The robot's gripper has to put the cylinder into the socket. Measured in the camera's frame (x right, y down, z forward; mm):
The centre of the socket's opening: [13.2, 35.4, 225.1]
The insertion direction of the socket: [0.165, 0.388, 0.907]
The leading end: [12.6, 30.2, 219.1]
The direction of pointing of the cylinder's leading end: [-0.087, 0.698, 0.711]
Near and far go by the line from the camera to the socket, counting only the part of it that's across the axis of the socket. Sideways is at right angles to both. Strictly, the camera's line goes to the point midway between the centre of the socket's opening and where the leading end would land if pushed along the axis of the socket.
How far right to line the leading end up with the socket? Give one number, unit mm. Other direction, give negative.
-1.5

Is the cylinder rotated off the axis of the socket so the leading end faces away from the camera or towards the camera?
Towards

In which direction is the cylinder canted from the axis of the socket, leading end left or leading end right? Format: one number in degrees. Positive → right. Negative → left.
-21

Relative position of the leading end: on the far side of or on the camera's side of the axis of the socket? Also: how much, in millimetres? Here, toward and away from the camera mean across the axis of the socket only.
Far side, 1.9 mm
